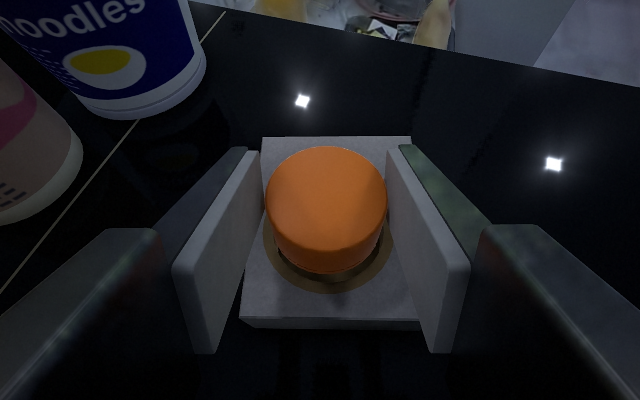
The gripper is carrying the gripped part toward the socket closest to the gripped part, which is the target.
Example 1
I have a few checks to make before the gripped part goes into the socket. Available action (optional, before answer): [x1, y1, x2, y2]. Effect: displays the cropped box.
[200, 160, 410, 370]
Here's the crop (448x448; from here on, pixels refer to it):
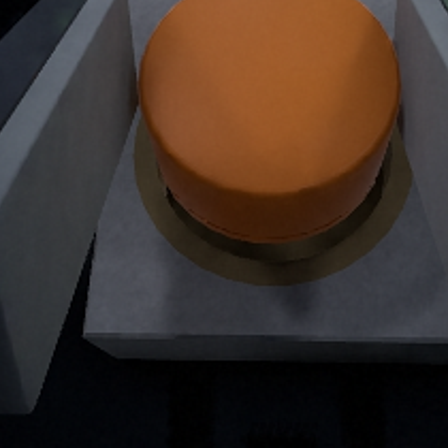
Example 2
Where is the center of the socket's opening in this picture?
(273, 143)
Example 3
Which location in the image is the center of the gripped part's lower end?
(269, 132)
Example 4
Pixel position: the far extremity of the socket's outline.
(269, 43)
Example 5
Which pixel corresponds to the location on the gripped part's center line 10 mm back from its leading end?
(269, 99)
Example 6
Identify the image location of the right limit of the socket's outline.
(391, 139)
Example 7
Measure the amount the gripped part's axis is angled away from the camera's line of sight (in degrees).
25.0
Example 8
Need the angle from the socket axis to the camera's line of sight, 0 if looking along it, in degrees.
23.6
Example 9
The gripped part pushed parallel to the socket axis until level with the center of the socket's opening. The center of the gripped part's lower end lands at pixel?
(270, 162)
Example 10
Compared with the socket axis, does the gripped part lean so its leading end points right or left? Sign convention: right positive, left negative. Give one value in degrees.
-0.8
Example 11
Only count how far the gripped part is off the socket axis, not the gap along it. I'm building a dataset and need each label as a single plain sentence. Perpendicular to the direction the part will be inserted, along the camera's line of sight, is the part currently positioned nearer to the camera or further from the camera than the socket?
It is positioned nearer to the camera.
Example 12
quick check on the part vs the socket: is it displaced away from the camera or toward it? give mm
toward the camera, 3 mm
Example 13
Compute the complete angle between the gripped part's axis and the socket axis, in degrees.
1.0
